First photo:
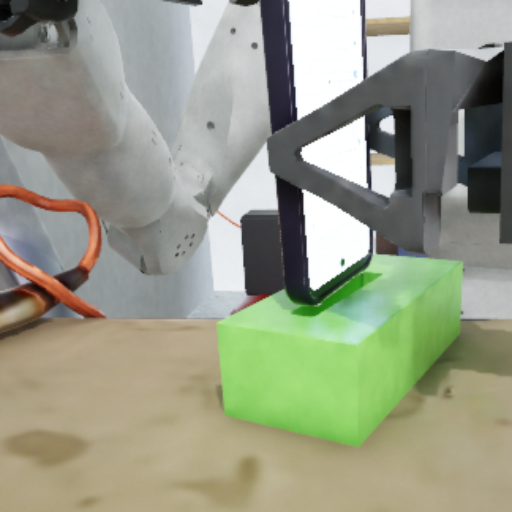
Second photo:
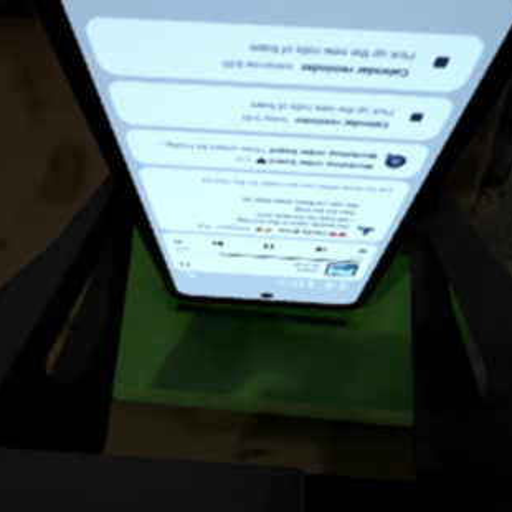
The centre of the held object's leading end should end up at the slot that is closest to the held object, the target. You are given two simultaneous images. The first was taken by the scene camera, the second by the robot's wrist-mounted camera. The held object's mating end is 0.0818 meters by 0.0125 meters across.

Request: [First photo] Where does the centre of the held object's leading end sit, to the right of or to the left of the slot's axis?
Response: Left
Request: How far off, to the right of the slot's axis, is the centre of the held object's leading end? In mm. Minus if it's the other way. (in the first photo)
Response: -2.8
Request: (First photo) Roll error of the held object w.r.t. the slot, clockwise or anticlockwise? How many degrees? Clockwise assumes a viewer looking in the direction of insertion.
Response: Anticlockwise, 1 degree
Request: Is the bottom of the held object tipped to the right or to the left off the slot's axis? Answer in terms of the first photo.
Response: Right
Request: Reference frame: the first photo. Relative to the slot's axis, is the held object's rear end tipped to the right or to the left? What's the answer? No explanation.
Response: Left
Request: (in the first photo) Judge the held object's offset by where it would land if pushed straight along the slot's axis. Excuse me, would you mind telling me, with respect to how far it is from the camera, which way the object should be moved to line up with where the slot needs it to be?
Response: Nearer the camera
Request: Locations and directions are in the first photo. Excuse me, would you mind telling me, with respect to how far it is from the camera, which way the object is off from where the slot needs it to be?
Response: Too far from the camera
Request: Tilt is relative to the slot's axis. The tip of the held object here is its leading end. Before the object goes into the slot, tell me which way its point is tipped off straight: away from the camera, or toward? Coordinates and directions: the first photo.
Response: Away
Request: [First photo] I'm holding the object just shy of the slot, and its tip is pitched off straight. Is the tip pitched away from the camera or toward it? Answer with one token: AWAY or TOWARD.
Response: AWAY
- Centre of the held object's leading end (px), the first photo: (335, 286)
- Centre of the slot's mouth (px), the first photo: (340, 291)
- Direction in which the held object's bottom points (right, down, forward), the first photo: [0.07, 0.93, 0.36]
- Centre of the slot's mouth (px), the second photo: (265, 304)
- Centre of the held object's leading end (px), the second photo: (266, 295)
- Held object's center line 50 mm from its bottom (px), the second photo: (269, 239)
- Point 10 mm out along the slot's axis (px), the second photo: (267, 296)
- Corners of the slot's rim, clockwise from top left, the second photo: (169, 280), (362, 299), (363, 329), (164, 310)
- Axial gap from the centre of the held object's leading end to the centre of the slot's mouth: 2.6 mm
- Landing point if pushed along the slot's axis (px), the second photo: (266, 297)
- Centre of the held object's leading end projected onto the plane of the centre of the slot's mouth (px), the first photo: (335, 291)
